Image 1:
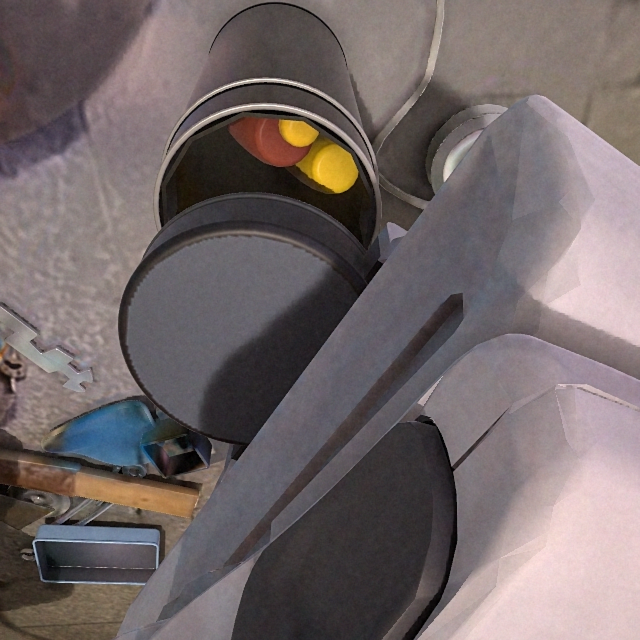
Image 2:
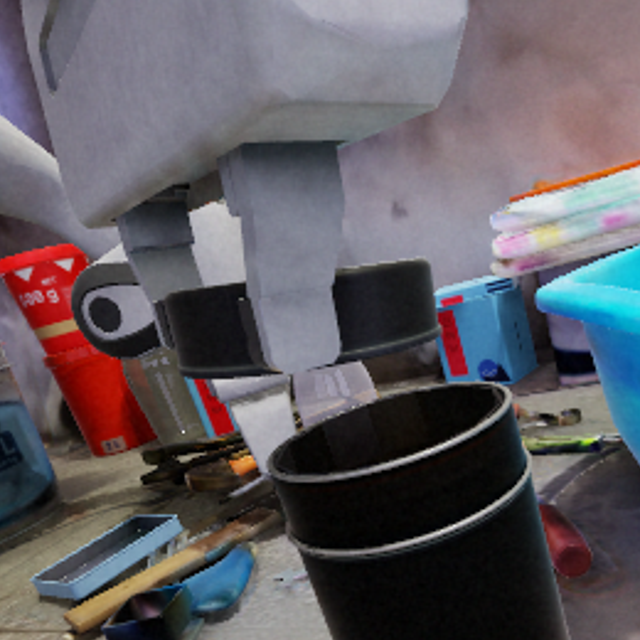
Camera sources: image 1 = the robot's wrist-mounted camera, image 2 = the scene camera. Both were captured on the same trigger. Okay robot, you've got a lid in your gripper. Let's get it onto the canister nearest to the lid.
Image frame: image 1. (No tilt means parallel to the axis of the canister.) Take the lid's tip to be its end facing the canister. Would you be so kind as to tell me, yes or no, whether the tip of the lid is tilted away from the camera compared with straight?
Yes
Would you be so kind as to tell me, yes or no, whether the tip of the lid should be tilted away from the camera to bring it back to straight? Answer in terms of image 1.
No
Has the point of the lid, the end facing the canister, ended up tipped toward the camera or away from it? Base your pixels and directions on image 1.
Away from it
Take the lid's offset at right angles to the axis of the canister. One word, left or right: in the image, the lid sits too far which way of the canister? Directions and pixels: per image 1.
left
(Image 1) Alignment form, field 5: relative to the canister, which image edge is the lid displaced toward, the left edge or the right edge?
Left edge
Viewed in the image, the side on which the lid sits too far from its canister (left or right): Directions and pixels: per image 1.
Left
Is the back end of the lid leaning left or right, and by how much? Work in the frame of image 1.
Left, 5.2°
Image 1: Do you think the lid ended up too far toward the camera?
No
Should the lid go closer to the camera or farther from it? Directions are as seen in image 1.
Closer
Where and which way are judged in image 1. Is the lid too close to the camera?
No.
